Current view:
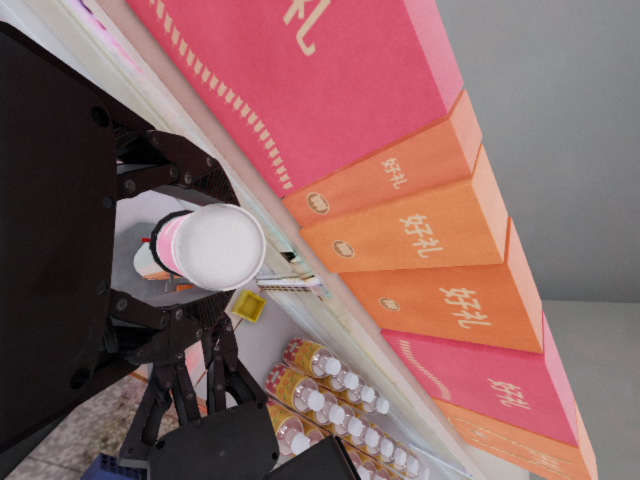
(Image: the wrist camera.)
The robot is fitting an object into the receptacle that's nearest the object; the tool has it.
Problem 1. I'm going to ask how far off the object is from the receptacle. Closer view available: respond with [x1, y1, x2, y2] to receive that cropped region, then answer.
[100, 150, 250, 300]
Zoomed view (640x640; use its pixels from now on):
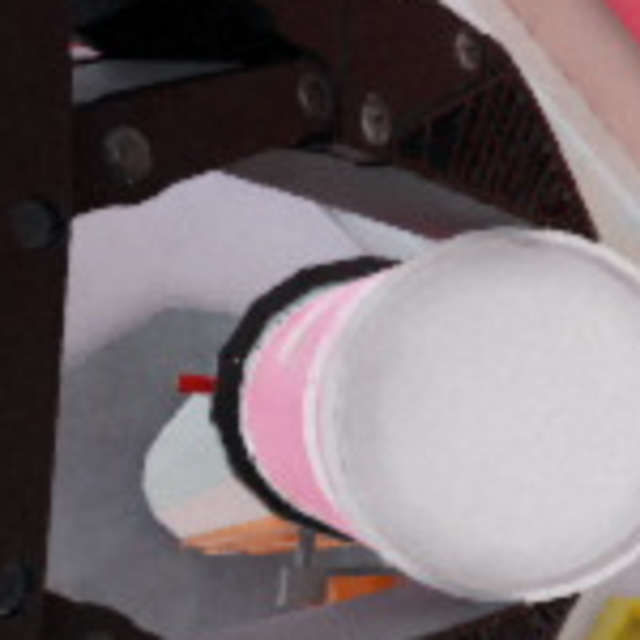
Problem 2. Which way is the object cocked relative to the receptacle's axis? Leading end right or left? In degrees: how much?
1° right
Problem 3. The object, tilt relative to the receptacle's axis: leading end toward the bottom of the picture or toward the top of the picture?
Up
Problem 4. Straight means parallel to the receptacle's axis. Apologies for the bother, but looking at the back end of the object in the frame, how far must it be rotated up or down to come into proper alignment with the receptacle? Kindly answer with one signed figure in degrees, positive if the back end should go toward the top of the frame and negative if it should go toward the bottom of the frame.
+8°
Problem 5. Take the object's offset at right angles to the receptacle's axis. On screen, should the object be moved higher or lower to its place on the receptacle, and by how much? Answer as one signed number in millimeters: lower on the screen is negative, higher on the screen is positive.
+6.7 mm
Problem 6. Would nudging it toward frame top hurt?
No
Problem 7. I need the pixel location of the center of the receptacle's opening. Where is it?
x=388, y=397
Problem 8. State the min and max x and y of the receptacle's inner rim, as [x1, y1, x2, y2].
[244, 278, 512, 517]
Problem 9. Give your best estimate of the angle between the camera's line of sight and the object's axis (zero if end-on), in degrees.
12
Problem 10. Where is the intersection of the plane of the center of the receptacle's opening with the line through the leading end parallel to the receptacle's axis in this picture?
x=360, y=419
